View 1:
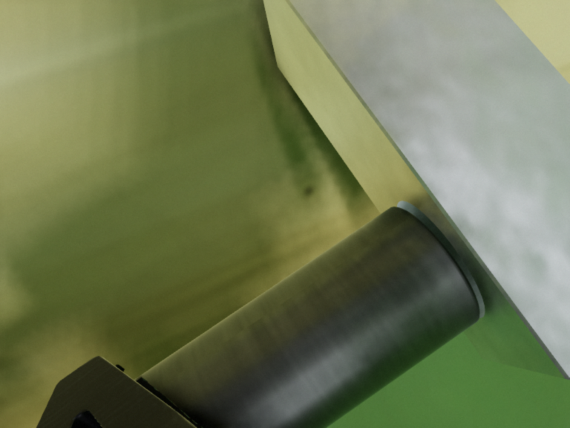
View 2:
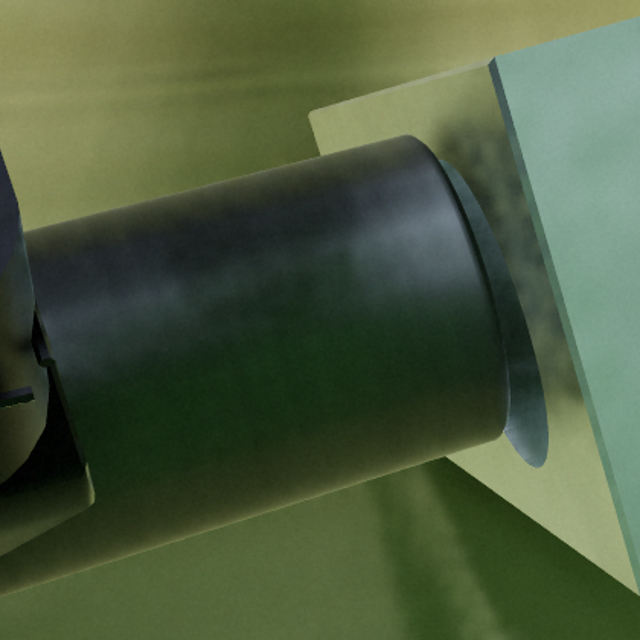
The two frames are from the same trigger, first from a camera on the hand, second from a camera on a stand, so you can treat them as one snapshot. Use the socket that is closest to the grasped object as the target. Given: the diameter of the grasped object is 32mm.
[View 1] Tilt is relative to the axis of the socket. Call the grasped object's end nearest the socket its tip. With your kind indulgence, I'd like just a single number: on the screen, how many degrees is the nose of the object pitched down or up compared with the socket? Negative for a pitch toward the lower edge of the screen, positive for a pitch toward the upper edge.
+2°
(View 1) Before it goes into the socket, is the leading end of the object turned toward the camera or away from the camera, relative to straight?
away
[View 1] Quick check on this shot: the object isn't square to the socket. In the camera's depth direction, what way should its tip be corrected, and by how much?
Toward the camera, 2°
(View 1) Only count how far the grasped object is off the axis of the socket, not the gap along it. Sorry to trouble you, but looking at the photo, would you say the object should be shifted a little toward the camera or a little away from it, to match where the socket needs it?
away
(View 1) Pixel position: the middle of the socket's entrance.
[437, 258]
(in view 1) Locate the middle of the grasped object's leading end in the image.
[432, 262]
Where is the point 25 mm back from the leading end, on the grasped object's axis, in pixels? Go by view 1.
[343, 323]
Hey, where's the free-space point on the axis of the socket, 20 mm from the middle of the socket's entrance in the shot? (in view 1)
[367, 303]
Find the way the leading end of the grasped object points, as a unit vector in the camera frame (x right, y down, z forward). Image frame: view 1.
[0.83, -0.55, 0.07]
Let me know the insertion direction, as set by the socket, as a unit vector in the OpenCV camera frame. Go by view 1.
[0.85, -0.53, 0.04]
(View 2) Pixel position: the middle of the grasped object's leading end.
[453, 288]
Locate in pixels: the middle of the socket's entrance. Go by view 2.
[486, 316]
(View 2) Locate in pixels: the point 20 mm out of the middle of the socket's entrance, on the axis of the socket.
[298, 376]
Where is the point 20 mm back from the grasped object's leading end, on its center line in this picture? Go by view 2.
[260, 343]
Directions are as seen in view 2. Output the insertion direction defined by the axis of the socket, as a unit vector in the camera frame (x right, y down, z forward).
[0.91, -0.32, 0.26]
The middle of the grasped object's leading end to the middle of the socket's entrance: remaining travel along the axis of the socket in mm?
2.5 mm
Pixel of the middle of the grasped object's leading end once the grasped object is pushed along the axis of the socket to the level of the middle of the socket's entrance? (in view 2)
[476, 280]
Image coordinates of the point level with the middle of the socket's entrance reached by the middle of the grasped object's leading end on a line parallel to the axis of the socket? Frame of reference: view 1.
[441, 256]
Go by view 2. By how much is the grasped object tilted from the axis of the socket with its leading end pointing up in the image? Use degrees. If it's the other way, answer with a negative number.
-2
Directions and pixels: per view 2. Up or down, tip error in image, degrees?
Down 2°
